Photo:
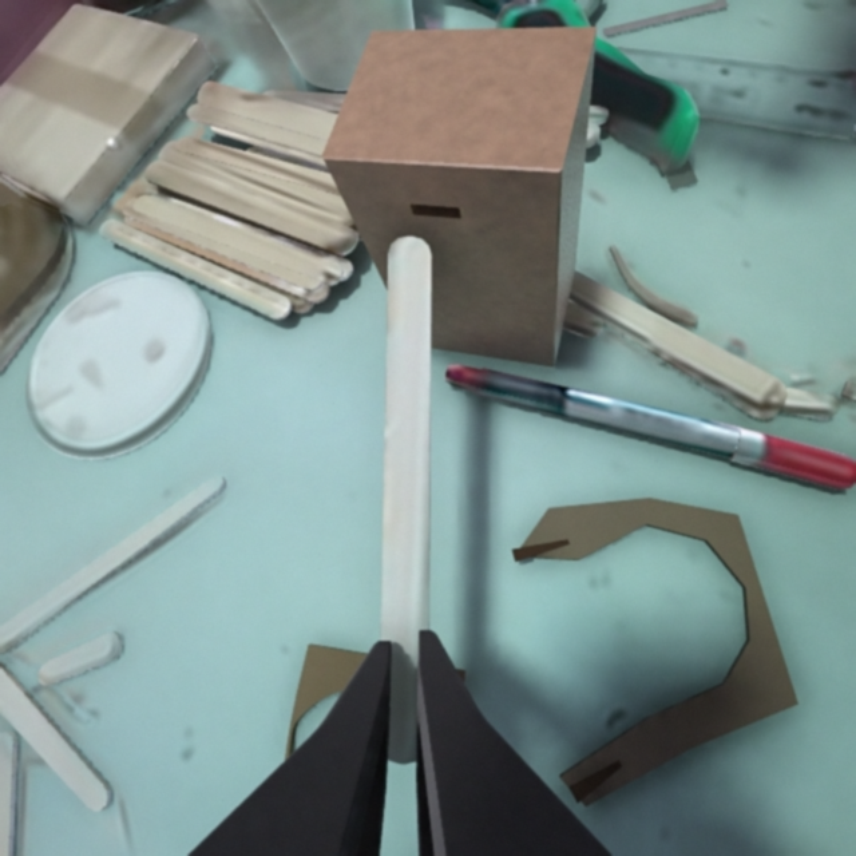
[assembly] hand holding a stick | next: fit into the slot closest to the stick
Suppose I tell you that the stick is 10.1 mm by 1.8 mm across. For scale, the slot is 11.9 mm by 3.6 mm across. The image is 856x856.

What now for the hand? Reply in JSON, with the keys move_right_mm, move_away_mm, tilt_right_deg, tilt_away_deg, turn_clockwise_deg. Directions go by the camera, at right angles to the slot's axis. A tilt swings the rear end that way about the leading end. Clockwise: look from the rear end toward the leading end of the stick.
{"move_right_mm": 3.8, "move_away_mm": -5.3, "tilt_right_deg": -16, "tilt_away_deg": -3, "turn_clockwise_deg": -14}
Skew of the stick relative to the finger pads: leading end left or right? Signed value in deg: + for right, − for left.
-1
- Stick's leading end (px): [409, 237]
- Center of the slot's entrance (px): [435, 211]
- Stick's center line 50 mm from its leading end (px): [407, 448]
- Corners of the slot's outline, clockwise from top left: [409, 203], [459, 207], [461, 218], [413, 214]
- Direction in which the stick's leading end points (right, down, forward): [0.01, -0.98, 0.18]
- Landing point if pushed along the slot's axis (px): [415, 219]
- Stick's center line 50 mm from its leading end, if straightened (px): [345, 435]
